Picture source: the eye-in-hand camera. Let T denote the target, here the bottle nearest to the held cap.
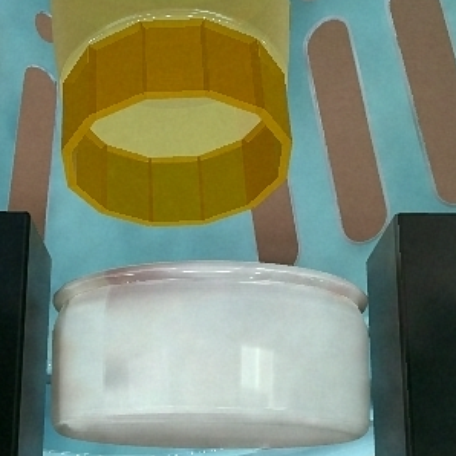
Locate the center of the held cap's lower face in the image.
x=208, y=300

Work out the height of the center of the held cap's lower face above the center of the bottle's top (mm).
24.3

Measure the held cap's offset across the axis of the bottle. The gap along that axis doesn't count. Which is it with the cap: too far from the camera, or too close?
Too close to the camera, 4.3 mm.

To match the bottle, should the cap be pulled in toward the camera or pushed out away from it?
Pushed out

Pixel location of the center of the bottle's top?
x=176, y=165

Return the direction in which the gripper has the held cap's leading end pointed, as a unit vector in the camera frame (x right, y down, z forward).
[0.02, -0.96, 0.26]

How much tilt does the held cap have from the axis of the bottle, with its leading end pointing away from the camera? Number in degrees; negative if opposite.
-14.8

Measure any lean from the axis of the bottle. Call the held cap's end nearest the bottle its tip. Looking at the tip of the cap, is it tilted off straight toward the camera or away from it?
Toward

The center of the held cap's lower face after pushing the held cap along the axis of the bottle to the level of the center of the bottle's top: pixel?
x=199, y=145

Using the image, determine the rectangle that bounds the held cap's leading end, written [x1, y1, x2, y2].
[53, 259, 367, 331]

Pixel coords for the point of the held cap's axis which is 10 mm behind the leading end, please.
x=208, y=380

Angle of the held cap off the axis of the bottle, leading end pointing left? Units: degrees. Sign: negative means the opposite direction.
-3.2

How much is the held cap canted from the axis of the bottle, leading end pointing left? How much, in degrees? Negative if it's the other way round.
-3.2

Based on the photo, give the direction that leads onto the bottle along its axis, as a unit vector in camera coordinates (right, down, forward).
[-0.02, -0.86, 0.50]

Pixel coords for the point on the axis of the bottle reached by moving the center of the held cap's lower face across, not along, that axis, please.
x=183, y=317

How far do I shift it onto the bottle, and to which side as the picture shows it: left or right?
3.3 mm to the left

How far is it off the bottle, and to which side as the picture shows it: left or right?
3.3 mm to the right
